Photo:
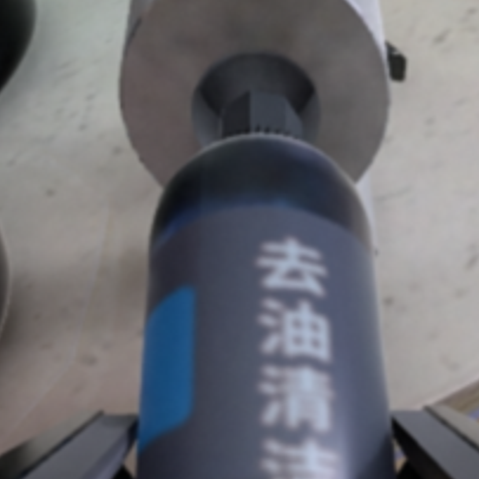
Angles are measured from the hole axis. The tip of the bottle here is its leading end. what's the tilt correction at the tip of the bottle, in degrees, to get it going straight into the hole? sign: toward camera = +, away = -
-6°

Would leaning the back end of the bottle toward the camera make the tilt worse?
No
